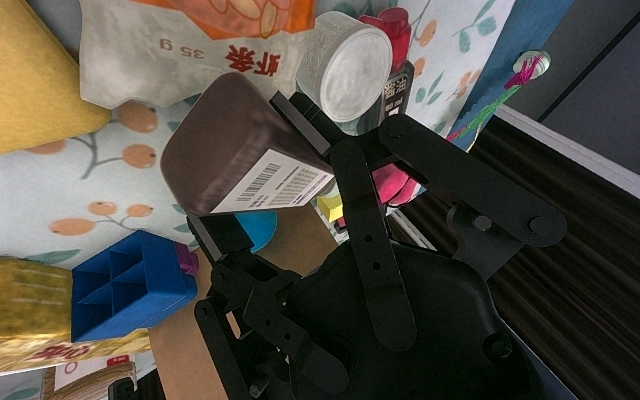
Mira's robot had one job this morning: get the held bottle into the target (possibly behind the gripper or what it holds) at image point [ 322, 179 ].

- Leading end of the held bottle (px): (320, 178)
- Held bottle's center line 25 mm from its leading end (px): (312, 176)
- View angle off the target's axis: 37°
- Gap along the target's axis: 9 mm
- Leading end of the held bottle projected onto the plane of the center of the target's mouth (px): (324, 180)
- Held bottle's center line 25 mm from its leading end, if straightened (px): (306, 174)
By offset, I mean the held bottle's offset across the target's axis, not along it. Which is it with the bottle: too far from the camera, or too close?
Too close to the camera, 3 mm.
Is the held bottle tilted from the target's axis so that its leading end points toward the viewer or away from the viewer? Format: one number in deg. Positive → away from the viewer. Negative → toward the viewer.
+19
